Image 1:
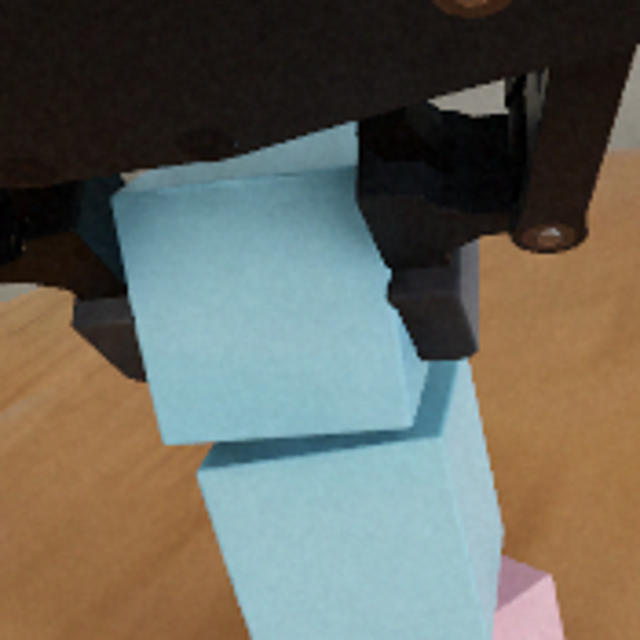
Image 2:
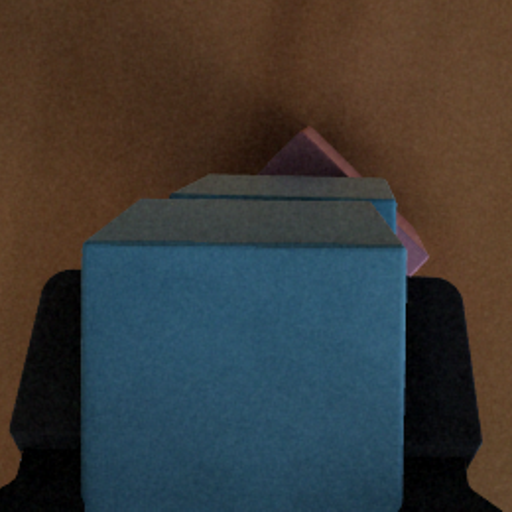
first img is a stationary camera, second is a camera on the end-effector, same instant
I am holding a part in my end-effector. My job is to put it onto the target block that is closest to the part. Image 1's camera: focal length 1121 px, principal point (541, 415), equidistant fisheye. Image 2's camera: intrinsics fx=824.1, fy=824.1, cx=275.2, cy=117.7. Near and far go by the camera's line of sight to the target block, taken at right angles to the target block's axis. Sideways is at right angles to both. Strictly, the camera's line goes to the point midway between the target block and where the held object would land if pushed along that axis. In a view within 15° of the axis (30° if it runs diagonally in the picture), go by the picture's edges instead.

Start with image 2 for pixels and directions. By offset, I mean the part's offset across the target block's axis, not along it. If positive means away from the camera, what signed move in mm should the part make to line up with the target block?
-1.2 mm
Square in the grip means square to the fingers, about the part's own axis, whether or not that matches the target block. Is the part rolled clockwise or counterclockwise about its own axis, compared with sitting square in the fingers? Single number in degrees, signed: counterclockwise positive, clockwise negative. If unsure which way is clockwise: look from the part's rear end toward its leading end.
0.6
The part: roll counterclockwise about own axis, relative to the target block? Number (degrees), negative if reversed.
0.0
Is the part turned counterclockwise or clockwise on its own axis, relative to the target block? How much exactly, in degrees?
0.0 degrees
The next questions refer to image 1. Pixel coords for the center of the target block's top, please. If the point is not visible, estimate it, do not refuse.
(337, 400)
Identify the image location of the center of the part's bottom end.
(309, 385)
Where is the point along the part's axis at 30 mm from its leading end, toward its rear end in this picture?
(270, 149)
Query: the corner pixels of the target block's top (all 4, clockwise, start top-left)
(255, 373), (465, 339), (443, 435), (192, 471)
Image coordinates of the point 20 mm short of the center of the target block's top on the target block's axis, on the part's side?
(300, 248)
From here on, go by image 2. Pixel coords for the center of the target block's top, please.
(279, 310)
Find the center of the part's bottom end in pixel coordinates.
(254, 315)
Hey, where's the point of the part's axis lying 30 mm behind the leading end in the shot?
(242, 404)
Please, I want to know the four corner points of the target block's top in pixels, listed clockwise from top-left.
(167, 192), (397, 197), (393, 430), (164, 419)
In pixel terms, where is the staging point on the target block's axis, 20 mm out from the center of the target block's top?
(263, 356)
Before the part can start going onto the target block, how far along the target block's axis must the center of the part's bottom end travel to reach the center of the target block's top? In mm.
2.6 mm
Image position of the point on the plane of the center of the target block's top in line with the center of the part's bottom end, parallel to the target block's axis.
(256, 310)
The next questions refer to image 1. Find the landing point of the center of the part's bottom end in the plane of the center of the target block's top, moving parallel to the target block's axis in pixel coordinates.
(314, 404)
